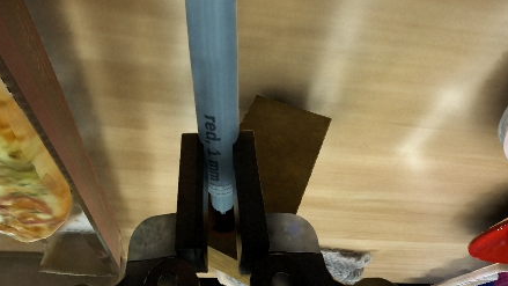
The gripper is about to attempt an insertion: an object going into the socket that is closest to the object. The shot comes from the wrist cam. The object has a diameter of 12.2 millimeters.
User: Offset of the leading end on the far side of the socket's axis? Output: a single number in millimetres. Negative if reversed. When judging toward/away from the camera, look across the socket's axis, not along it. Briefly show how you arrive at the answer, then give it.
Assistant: Leading end at (223, 212), socket at (223, 214)
Gap along the axis ≈ 2.6 mm
Pushed straight in, it lands at (223, 214)
Its miss has a component of 0.3 px toward the camera
Scale that way ≈ 2.27 px/mm
Offset = 0.3 / 2.27 = 0.1 mm
So: -0.1
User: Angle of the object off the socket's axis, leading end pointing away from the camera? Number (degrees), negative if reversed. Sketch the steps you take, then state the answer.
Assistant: Leading end at (223, 212)
50 mm back along its center line: (218, 134)
If it were straight, that would be at (219, 146)
The difference has a component of 13.1 px away from the camera
At about 2.85 px/mm, that's 13.1 / 2.85 = 4.6 mm
Its rear end leans asin(4.6 / 50) = 5° that way, so its leading end points toward the camera
So: -5
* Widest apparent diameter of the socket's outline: 37 px
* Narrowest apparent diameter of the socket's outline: 35 px
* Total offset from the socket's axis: 0.1 mm
